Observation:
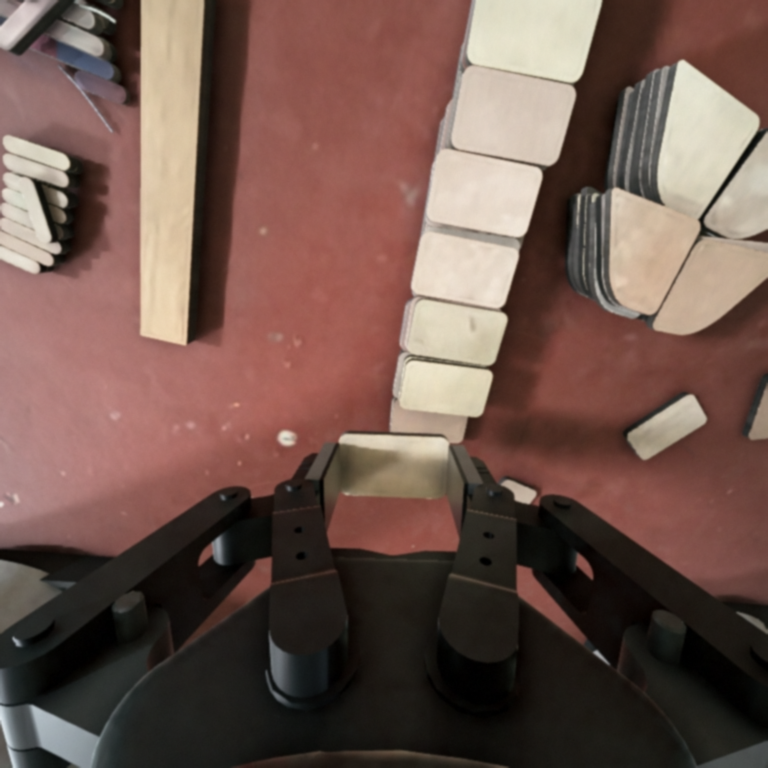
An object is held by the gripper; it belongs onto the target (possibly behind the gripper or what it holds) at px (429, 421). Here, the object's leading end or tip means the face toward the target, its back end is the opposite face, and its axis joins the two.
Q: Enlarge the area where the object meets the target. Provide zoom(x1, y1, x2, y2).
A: zoom(240, 250, 530, 540)
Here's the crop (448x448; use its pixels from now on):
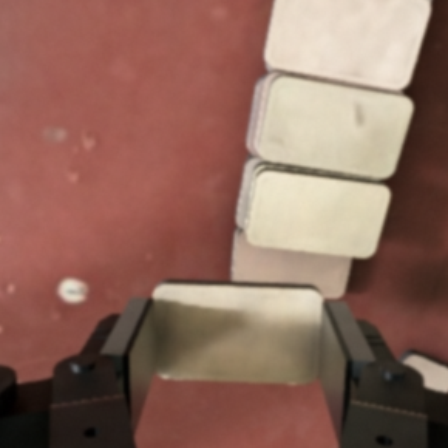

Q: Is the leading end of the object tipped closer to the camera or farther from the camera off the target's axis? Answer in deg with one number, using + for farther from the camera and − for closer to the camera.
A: 11

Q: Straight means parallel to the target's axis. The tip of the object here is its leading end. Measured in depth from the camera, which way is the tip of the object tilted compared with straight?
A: Away from the camera

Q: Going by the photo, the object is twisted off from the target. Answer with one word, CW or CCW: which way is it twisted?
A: CCW

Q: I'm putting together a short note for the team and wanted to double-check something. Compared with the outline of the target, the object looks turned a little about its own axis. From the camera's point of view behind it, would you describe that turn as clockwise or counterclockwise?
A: Counterclockwise

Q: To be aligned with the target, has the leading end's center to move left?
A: No

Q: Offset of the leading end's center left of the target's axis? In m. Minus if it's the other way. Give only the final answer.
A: 0.0230

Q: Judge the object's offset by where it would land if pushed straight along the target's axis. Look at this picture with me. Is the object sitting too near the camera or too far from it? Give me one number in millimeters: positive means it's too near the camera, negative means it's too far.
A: +19.3 mm
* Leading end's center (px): (237, 328)
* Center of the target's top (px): (292, 265)
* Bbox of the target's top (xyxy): [230, 228, 357, 300]
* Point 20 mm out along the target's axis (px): (301, 290)
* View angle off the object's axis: 24 deg
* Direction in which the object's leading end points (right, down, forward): [0.03, -0.19, 0.98]
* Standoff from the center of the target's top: 0.0630 m
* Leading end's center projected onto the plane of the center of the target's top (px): (227, 235)
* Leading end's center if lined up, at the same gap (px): (325, 364)
